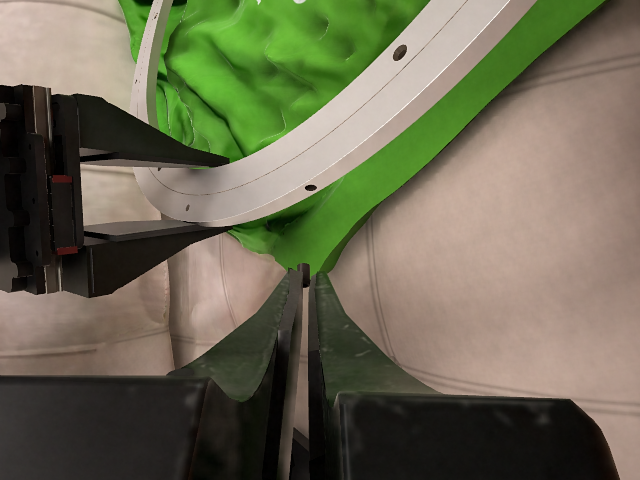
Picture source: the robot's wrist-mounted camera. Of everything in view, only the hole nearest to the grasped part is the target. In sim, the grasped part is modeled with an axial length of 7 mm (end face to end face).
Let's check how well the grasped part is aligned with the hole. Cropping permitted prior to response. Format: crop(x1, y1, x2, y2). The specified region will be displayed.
crop(220, 120, 400, 300)
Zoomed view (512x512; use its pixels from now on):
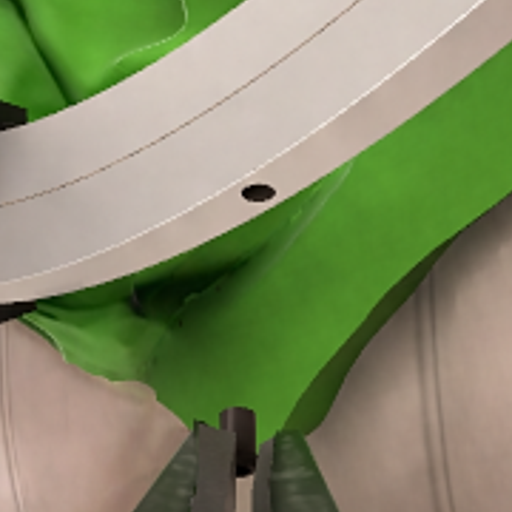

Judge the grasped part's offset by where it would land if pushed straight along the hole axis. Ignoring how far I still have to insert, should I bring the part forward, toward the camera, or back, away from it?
I should bring it back.

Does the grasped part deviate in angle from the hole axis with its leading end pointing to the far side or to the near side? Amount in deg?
4 deg to the far side
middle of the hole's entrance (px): (258, 193)
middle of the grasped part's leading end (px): (237, 414)
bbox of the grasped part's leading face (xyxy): [219, 406, 255, 422]
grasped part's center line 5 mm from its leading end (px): (238, 454)
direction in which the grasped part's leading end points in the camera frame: [-0.03, -0.87, 0.49]
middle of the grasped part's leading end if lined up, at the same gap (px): (265, 428)
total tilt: 4 deg
